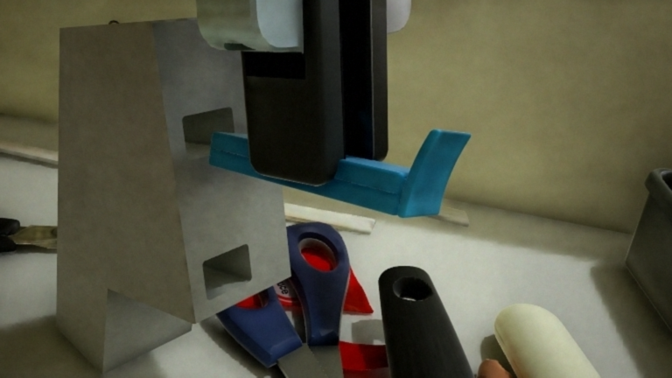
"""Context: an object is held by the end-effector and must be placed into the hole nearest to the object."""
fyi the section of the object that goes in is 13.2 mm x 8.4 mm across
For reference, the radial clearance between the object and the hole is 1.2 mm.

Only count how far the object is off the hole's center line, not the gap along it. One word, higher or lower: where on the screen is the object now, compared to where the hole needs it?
lower
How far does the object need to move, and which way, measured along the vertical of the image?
3.4 mm toward the top
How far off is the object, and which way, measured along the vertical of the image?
3.4 mm toward the bottom
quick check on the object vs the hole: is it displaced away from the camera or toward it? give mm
away from the camera, 1.4 mm
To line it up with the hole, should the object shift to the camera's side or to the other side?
the camera's side
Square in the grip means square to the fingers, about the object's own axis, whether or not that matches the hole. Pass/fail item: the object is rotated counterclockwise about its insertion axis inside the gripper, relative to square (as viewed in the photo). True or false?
False
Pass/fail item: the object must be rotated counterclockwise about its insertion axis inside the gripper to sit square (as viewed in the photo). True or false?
True
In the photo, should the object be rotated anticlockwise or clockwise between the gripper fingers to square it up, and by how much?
It should be rotated 14.1° anticlockwise between the fingers.
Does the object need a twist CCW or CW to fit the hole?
It needs a 14.1° twist CCW.
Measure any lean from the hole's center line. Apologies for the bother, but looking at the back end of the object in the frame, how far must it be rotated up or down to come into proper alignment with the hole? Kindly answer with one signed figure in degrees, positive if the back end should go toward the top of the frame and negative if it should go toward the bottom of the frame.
+3.8°
